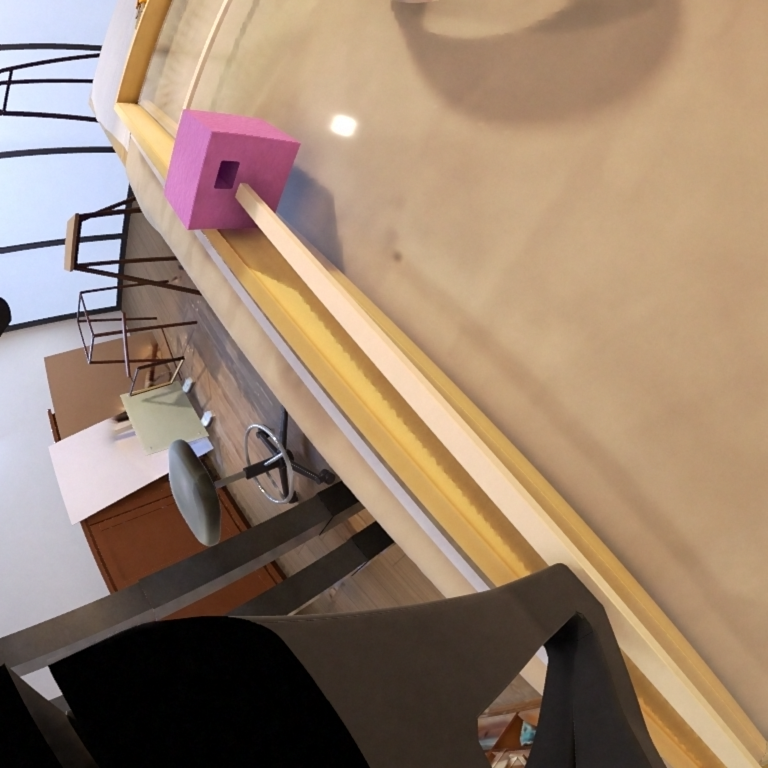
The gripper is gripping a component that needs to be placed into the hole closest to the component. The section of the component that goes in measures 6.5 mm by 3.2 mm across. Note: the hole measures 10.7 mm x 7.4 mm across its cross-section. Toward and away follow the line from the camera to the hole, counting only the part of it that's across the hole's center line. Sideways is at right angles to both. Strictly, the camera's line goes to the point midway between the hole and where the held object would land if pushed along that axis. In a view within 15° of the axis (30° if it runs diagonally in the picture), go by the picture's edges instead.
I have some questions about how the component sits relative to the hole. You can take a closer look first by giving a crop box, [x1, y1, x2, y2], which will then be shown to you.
[170, 140, 270, 240]
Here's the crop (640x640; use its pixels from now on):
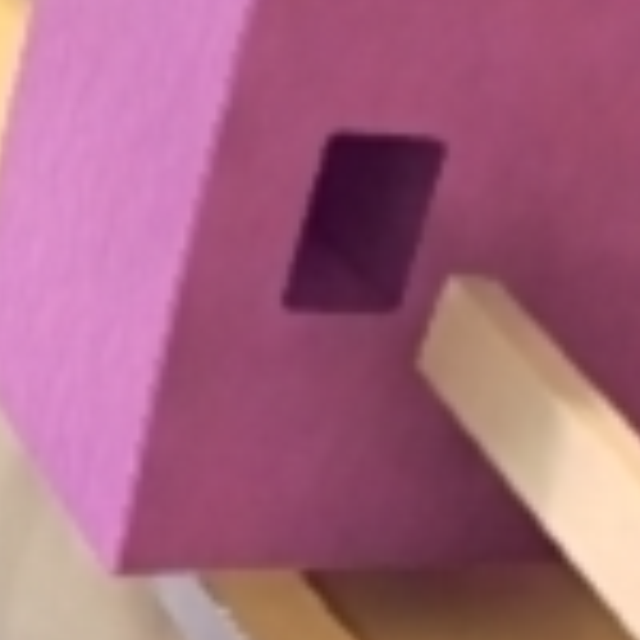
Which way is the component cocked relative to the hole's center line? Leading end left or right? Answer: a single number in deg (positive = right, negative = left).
1
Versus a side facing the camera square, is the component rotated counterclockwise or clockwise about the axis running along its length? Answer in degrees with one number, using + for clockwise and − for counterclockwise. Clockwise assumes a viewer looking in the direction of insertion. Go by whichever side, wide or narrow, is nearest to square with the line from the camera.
-33
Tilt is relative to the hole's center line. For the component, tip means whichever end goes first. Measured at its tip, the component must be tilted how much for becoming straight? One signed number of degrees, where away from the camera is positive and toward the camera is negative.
-3°
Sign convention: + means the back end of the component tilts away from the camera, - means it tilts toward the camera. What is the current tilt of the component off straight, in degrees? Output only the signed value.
-3
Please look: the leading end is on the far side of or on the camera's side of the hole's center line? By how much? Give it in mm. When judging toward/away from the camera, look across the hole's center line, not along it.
8 mm to the far side
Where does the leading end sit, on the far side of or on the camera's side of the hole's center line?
far side
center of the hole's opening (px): (363, 224)
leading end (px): (456, 323)
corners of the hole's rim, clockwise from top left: (328, 129), (450, 138), (397, 315), (278, 311)
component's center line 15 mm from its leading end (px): (561, 431)
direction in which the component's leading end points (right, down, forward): [-0.60, -0.70, 0.39]
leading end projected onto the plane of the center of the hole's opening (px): (442, 310)
